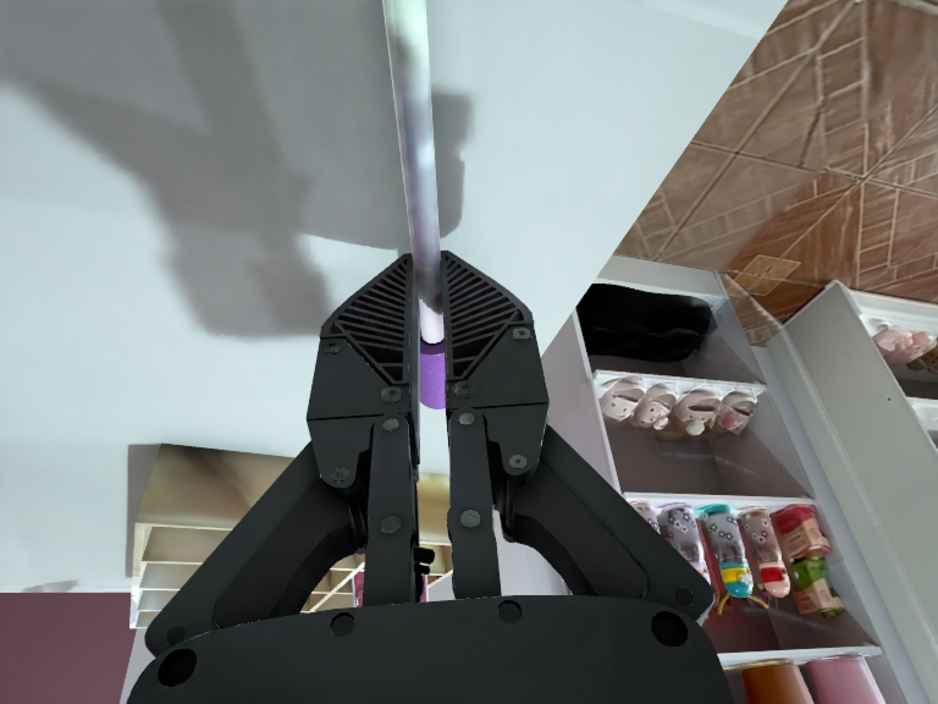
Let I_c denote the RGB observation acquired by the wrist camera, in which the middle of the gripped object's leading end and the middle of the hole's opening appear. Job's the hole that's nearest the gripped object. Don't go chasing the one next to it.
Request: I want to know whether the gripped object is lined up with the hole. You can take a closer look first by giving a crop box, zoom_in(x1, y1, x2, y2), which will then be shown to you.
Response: zoom_in(370, 270, 500, 400)
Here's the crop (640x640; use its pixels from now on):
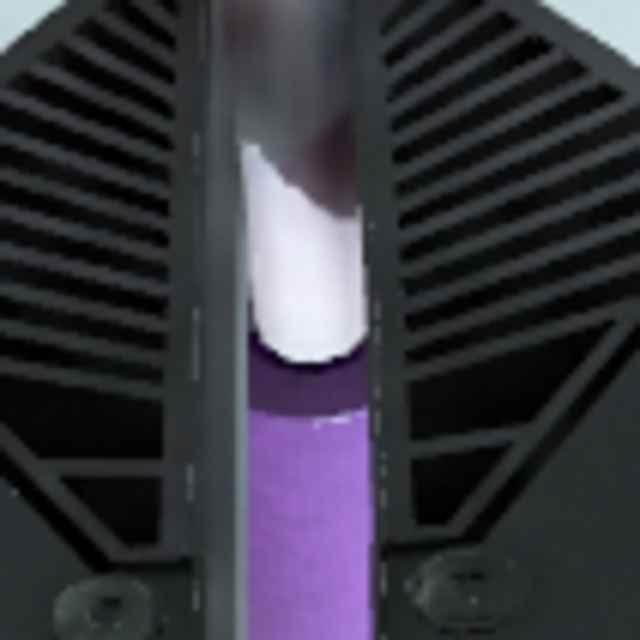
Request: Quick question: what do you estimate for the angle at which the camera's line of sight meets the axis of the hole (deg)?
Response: 37°
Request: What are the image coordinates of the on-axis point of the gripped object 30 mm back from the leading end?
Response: [291, 73]
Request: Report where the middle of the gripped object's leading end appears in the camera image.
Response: [314, 330]
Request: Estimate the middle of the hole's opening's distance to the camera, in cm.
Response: 22.2 cm
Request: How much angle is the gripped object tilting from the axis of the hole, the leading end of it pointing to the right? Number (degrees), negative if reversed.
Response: -1
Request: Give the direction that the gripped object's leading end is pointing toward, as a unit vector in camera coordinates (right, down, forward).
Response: [0.00, 0.57, 0.82]
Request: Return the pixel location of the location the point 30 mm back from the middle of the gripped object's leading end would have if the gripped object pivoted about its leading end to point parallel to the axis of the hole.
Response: [286, 72]
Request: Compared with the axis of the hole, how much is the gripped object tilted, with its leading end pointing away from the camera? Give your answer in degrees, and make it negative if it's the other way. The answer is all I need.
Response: 0
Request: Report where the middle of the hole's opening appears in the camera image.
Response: [312, 310]
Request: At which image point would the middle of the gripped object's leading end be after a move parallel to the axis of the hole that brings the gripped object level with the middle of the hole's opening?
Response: [315, 336]
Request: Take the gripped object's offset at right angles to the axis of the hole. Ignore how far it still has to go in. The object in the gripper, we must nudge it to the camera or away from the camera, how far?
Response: Away from the camera, 2.6 mm.
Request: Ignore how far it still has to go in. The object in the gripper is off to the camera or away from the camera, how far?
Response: To the camera, 2.6 mm.
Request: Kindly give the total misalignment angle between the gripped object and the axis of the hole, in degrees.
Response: 1°
